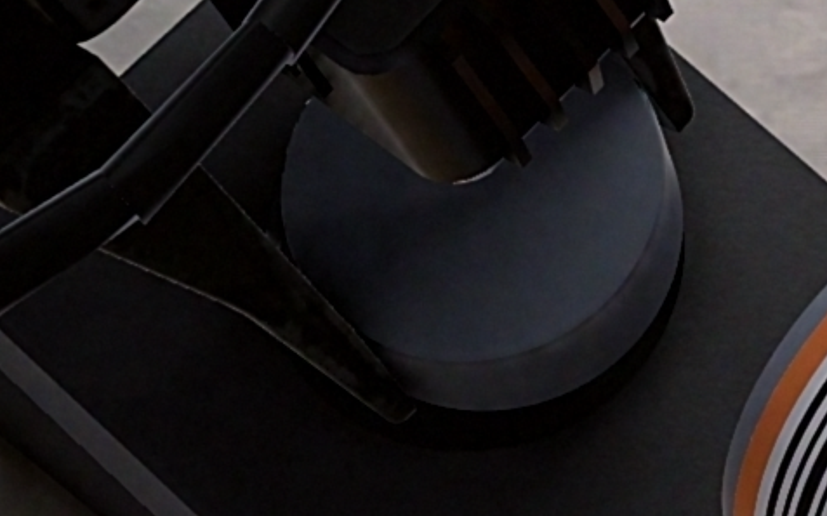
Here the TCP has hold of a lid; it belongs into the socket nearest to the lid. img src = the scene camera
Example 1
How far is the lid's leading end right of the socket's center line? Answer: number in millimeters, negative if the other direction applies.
+3.2
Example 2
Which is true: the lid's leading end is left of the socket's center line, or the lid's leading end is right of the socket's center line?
Right
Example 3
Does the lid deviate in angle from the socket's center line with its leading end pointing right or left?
Right
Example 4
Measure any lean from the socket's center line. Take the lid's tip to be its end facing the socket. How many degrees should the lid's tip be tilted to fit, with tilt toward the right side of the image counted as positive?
-4°
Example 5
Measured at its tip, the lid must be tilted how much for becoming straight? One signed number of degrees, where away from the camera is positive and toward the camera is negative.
-2°
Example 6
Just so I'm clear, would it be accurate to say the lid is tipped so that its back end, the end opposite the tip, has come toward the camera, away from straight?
Yes
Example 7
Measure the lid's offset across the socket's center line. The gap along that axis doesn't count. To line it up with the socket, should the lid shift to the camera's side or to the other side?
the other side
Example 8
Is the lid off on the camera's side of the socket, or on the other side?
the camera's side
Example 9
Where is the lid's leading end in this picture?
(493, 229)
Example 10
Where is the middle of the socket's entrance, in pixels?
(473, 252)
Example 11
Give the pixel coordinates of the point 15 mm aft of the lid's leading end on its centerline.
(474, 188)
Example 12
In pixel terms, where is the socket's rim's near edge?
(521, 442)
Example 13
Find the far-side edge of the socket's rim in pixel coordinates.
(425, 67)
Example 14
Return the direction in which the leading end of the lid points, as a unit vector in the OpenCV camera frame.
[0.13, 0.33, 0.94]
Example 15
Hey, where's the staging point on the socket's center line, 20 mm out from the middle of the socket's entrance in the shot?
(456, 189)
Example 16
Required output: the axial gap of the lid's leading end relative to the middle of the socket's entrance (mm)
8.2 mm
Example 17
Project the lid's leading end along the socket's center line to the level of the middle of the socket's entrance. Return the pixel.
(499, 254)
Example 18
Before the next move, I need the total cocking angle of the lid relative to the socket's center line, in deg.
4°
